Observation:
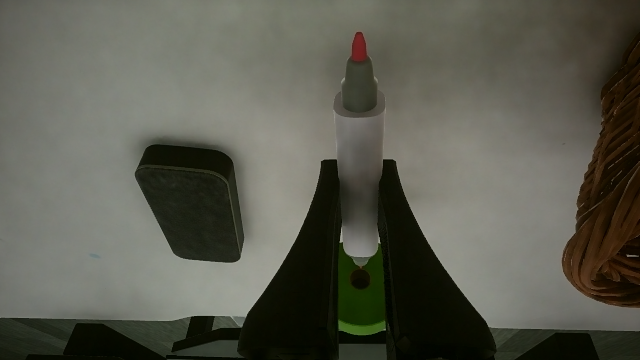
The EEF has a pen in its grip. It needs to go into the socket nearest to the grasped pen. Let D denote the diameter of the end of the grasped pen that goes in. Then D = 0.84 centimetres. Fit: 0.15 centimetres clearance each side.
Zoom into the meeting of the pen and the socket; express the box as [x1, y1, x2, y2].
[320, 210, 420, 310]
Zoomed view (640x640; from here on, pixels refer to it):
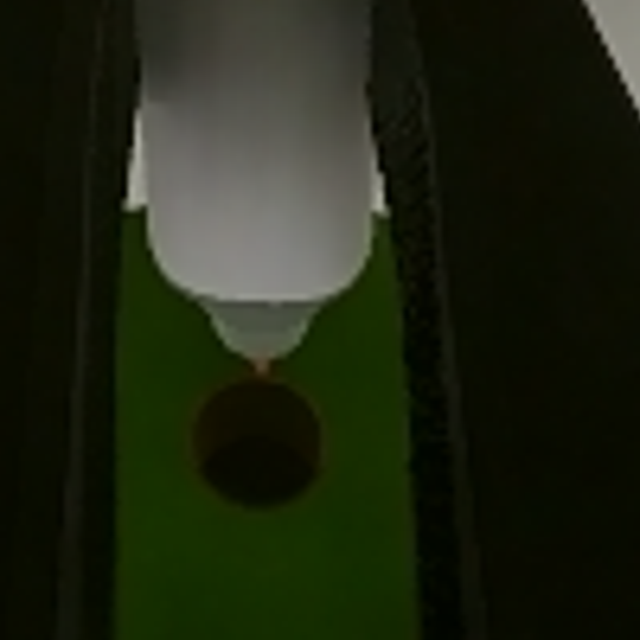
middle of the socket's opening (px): [257, 441]
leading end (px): [261, 371]
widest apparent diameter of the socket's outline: 131 px
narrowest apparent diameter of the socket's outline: 123 px
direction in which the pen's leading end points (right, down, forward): [0.08, 0.69, 0.72]
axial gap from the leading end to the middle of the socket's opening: 18.7 mm
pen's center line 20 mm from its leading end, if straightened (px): [261, 256]
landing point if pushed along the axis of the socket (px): [260, 462]
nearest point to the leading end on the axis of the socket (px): [257, 348]

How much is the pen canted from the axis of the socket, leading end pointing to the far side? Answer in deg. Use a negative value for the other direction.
-6

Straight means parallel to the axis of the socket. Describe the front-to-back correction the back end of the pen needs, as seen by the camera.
Leaning toward the camera

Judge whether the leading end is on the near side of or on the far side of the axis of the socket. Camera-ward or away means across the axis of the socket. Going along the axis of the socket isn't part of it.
near side

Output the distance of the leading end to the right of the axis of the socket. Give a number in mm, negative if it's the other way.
0.3
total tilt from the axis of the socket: 6°
